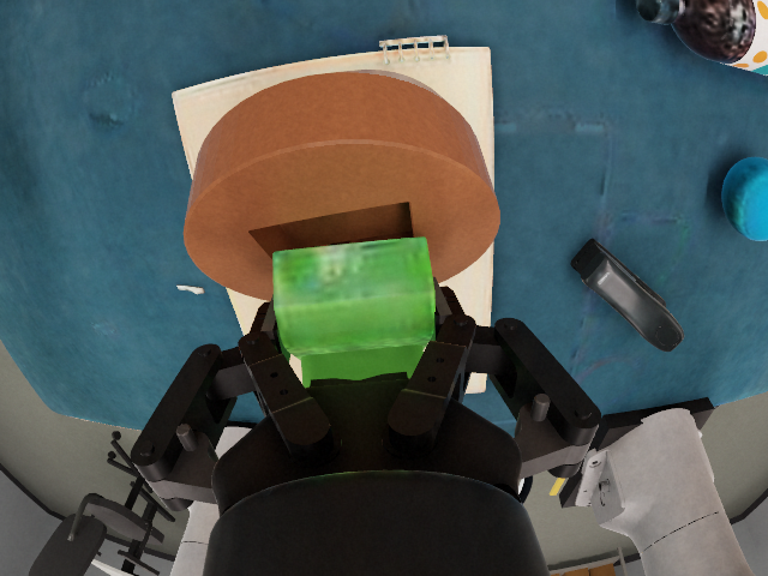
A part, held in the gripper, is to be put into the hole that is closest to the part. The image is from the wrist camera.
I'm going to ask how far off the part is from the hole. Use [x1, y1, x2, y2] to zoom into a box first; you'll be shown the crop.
[250, 120, 550, 420]
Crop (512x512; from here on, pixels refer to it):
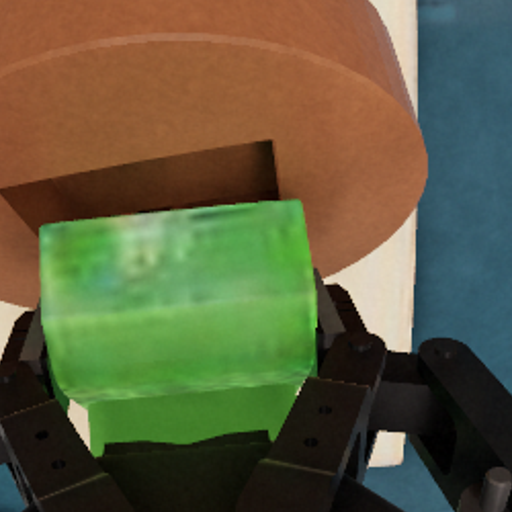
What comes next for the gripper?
Tilt the part's tail end 4° toward the viewer, pivoting on its leading end. Roll it 8° anticlockwise, as seen from its tail end. Move the part 3.8 mm to the left and 12.6 mm toward the viewer. Then slide it straight in.
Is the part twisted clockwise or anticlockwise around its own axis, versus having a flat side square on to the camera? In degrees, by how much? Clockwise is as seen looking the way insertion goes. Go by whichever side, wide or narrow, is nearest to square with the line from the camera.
Anticlockwise, 2°
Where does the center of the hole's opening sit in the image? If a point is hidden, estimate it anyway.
(160, 226)
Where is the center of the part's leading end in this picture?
(177, 255)
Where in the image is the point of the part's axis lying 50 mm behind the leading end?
(194, 438)
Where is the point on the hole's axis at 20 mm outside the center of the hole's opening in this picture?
(165, 297)
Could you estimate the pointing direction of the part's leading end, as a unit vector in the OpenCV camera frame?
[-0.11, -0.94, 0.31]
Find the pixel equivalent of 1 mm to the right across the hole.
3.8
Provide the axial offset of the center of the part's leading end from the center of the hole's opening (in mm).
3.0 mm
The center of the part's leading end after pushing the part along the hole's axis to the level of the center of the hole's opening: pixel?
(176, 246)
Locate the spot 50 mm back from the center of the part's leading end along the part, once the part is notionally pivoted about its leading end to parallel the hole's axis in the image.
(193, 436)
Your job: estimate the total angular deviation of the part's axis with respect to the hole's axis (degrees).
4°
